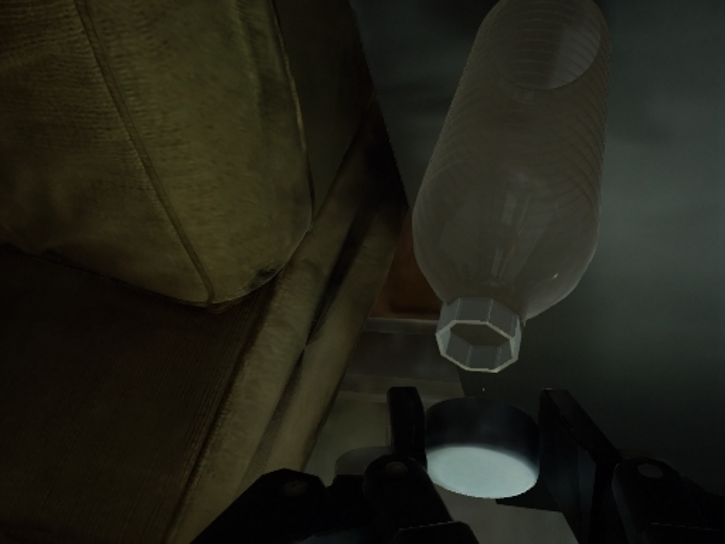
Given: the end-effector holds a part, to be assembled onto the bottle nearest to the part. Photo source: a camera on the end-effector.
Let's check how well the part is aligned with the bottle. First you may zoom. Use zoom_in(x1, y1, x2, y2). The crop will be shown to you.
zoom_in(390, 270, 620, 500)
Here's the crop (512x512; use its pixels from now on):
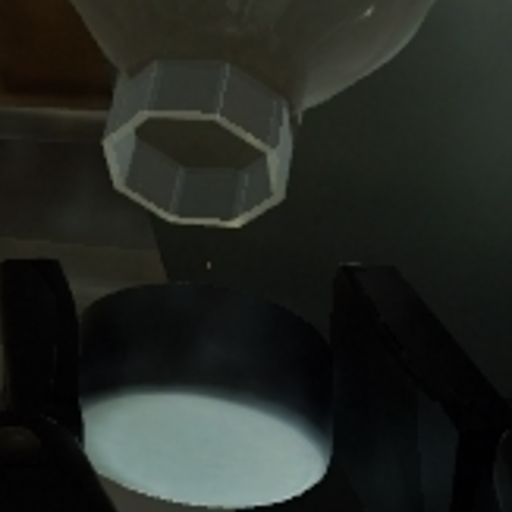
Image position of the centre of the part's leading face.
(201, 349)
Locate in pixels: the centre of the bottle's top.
(192, 170)
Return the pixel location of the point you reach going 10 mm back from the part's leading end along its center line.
(193, 429)
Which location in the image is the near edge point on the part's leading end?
(216, 282)
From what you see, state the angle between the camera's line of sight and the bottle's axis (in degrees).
52 degrees
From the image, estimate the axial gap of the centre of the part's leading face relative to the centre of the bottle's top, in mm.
28 mm
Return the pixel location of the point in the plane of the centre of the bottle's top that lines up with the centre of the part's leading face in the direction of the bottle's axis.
(233, 167)
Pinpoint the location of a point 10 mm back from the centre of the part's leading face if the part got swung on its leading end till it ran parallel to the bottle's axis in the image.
(188, 425)
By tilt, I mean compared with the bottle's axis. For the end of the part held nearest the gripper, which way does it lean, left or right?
right
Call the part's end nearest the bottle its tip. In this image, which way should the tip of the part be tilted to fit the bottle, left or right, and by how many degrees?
Right, 4 degrees
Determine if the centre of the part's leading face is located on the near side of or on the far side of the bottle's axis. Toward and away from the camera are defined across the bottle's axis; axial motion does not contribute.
near side
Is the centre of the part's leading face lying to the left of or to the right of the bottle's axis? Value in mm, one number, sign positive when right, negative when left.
5
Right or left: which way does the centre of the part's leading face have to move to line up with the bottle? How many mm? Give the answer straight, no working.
left, 5 mm
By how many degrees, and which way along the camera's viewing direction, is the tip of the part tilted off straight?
3° toward the camera
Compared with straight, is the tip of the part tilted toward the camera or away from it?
The tip is tilted 3° toward the camera.
